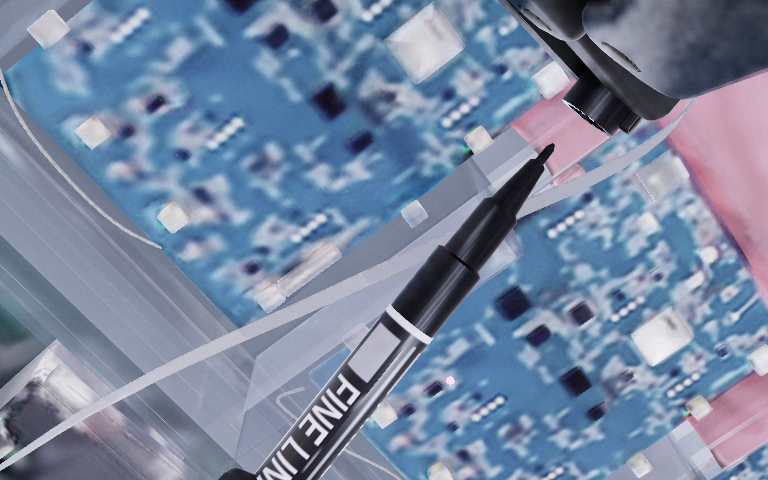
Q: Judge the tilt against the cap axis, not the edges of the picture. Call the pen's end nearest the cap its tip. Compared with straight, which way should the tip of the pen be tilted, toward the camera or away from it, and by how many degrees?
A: Toward the camera, 8.5°
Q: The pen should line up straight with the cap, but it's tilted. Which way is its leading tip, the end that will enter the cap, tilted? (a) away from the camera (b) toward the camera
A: a
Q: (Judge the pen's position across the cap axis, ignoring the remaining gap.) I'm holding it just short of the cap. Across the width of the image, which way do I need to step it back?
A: To the right.
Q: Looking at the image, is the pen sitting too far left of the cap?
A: Yes
